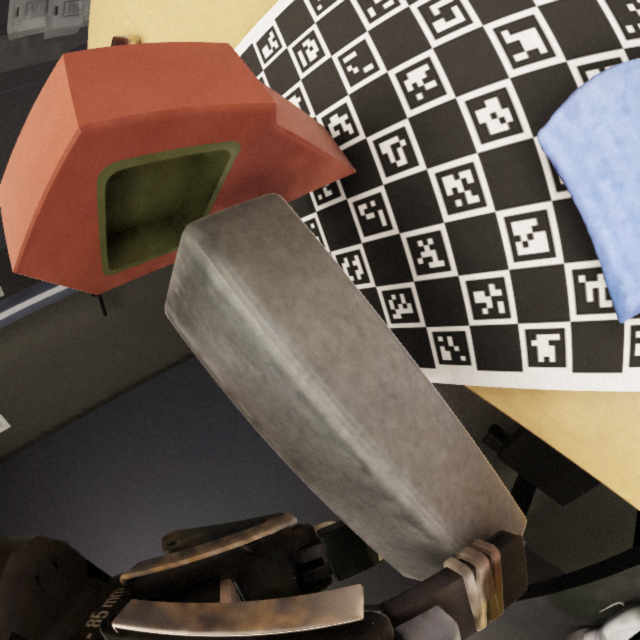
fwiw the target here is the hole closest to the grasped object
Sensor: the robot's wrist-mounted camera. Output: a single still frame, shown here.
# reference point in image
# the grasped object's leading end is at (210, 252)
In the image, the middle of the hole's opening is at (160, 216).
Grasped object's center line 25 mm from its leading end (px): (267, 325)
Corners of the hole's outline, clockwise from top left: (105, 174), (235, 146), (193, 241), (108, 273)
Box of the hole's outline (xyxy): [105, 146, 235, 273]
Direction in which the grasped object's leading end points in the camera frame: [-0.63, -0.78, -0.02]
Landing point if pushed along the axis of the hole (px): (188, 208)

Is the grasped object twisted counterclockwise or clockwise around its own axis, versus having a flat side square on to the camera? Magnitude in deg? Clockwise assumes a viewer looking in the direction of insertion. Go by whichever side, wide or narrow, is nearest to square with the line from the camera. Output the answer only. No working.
31° clockwise

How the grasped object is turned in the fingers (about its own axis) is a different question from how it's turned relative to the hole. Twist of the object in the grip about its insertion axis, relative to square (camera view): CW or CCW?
CW

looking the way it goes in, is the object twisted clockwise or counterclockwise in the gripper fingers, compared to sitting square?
clockwise

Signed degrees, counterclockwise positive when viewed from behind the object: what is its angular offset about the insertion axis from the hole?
-2

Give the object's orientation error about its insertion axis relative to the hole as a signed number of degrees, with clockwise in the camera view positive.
2°

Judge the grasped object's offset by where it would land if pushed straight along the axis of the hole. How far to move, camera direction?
4.1 mm toward the camera.

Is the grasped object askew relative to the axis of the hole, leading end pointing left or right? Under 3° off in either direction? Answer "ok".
Left

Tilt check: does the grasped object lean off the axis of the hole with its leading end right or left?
Left
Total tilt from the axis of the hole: 8°
